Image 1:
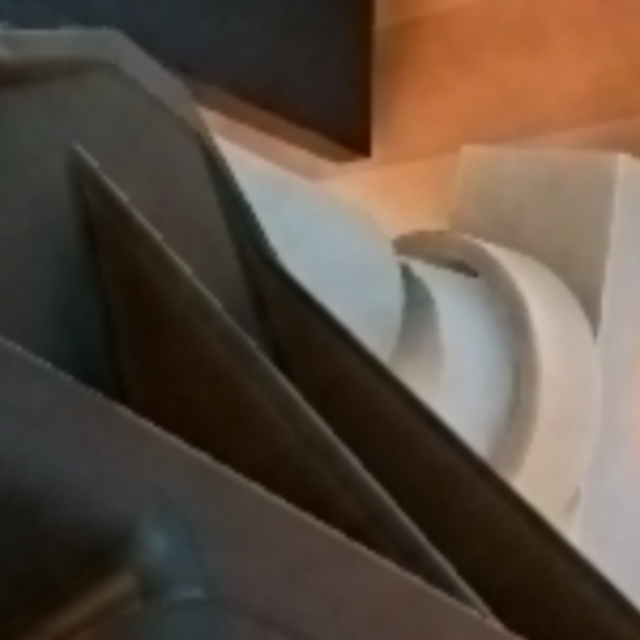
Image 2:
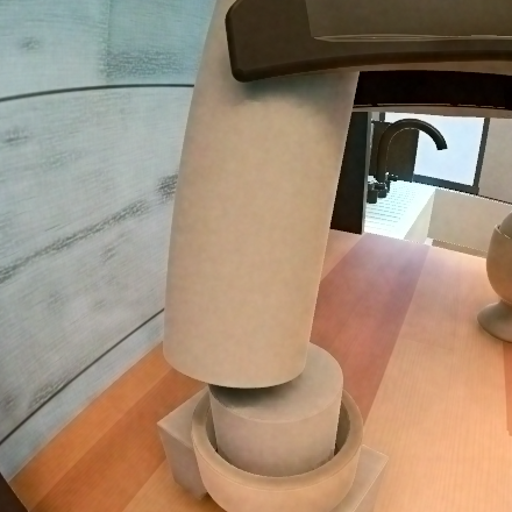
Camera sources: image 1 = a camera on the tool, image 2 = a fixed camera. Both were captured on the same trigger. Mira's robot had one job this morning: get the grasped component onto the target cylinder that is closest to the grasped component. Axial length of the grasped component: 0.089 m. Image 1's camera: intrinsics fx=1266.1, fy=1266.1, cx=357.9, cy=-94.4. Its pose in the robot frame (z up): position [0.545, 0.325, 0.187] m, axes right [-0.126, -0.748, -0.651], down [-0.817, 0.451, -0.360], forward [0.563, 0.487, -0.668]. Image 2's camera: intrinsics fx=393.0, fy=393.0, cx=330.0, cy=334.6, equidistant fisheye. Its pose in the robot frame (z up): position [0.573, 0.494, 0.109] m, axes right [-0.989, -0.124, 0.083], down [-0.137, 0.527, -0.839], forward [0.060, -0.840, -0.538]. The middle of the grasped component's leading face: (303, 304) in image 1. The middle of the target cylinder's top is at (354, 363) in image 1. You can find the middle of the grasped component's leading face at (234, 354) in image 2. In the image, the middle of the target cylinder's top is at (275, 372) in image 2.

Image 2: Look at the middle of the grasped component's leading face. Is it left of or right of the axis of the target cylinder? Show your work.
Leading end at (234, 354), target cylinder at (275, 372)
Gap along the axis ≈ 5.3 mm
Pushed straight on, it lands at (235, 375)
Its miss has a component of 39.7 px left
Scale that way ≈ 4.76 px/mm
Offset = 39.7 / 4.76 = 8.3 mm
So: Left

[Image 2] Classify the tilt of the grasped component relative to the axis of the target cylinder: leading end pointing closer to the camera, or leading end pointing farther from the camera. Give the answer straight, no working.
Closer

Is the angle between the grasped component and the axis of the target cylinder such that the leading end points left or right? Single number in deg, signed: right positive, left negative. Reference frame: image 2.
-8

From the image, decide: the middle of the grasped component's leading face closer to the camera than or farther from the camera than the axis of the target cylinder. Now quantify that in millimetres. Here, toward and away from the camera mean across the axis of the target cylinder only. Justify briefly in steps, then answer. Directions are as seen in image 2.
Image 2: leading end at (234, 354), target cylinder at (275, 372)
Image 1: leading end at (303, 304), target cylinder at (354, 363)
Let g be the gap along the axis, d the offset away from image 2's camera, and s the offset to the right in image 2
s ≈ -8.3 mm
In image 2 it looks 3.5 mm out along the axis: 0.78 g + 0.62 d + 0.04 s = 3.5
In image 1 it looks 7.8 mm out along the axis: 0.66 g - 0.58 d - 0.48 s = 7.8
Solving: g = 5.3 mm, d = -0.5 mm
So: 0.5 mm closer

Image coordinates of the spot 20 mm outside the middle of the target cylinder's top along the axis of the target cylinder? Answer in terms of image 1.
(243, 343)

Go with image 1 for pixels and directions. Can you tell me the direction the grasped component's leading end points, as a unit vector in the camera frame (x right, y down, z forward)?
[0.43, 0.40, 0.81]

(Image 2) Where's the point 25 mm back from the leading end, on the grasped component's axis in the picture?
(249, 229)

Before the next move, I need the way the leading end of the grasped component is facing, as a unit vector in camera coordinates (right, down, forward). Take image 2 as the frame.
[-0.18, 0.93, 0.32]

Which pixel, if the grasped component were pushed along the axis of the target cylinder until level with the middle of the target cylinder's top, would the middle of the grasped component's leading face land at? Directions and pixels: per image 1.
(330, 310)

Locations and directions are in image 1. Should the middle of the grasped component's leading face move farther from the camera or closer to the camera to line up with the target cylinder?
Closer

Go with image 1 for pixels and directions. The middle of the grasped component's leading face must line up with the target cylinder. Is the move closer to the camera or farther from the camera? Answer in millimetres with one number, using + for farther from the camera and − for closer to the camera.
-5.9

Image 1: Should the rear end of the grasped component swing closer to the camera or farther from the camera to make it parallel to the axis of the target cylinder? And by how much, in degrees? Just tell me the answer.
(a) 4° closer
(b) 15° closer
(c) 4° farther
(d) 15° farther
d

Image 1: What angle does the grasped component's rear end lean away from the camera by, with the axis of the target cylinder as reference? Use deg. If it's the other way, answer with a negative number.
-15
